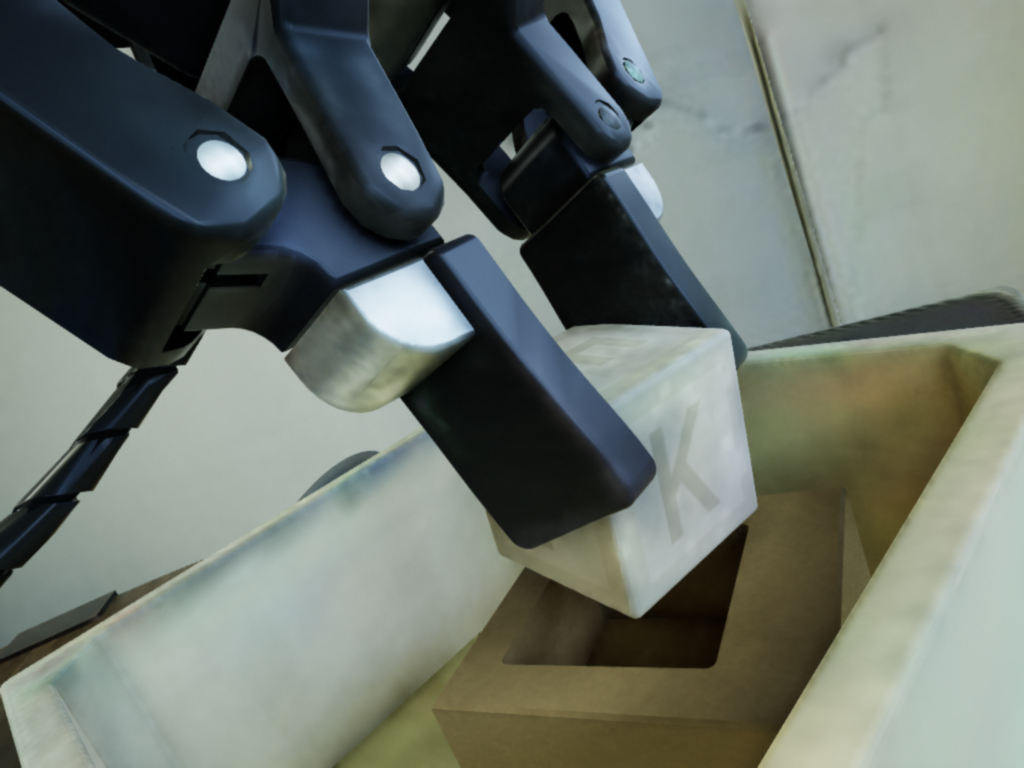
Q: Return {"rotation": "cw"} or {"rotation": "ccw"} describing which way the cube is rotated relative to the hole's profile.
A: {"rotation": "cw"}

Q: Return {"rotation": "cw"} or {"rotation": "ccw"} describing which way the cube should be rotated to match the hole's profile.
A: {"rotation": "ccw"}

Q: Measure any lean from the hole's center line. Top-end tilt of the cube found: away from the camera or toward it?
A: The top end is tilted 5° toward the camera.

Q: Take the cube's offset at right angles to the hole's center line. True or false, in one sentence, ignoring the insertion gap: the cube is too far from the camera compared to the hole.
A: True, it is too far from the camera.

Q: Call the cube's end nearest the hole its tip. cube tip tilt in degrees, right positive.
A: -6

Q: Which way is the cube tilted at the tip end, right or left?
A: Left

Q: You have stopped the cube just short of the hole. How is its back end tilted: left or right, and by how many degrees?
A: Right, 6°

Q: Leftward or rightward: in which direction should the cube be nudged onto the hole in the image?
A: Leftward

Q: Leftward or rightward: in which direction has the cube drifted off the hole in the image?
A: Rightward

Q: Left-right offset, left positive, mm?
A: -2.4 mm

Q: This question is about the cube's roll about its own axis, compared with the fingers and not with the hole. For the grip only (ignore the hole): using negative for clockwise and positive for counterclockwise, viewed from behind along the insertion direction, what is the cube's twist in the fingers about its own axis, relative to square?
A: -14°

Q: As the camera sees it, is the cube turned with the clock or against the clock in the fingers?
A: with

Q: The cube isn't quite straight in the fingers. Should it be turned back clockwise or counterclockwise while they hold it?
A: It should be turned back counterclockwise, 14 degrees.
